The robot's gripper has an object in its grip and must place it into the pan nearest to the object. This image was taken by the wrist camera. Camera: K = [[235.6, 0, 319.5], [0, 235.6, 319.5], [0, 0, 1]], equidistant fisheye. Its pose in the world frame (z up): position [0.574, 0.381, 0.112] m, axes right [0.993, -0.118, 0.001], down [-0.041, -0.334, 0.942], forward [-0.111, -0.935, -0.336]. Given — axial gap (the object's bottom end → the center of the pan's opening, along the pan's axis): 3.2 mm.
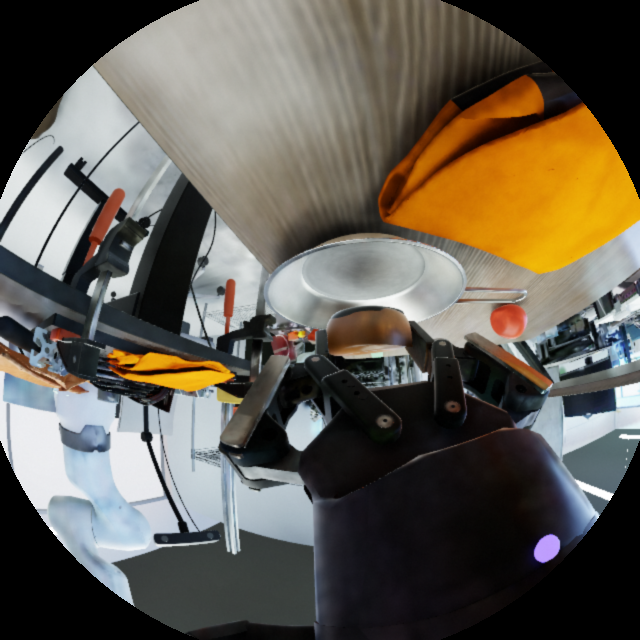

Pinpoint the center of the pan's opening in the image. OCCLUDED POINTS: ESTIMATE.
[366, 302]
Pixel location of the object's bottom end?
[366, 312]
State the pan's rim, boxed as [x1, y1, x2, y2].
[268, 243, 461, 330]
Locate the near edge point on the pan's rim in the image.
[360, 243]
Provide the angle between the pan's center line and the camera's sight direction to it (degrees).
67°
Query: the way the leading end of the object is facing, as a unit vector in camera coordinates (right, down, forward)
[-0.05, -0.98, 0.21]
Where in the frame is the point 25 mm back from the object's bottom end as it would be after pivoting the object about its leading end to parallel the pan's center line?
[369, 346]
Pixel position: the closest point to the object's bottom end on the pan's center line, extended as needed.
[366, 306]
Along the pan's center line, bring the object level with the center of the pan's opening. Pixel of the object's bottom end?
[366, 307]
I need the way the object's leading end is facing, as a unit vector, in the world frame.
[-0.03, 0.13, -0.99]
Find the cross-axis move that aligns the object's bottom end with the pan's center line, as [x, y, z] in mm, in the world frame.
[-0.7, 9.5, 0.0]
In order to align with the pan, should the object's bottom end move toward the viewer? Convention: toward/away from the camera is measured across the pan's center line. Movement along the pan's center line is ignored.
Yes
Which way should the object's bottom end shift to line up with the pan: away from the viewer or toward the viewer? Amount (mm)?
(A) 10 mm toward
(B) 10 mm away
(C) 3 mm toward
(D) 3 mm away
A
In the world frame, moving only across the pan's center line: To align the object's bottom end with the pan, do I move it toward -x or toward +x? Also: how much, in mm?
-x, 1 mm
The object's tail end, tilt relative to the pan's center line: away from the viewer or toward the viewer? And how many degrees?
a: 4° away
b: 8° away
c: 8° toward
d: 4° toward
b
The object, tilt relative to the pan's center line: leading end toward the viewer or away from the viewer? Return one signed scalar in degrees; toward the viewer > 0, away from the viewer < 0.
+8
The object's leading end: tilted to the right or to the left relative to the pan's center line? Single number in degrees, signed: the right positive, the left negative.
-1
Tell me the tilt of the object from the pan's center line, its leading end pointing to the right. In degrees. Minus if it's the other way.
-1
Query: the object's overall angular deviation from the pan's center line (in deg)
8°
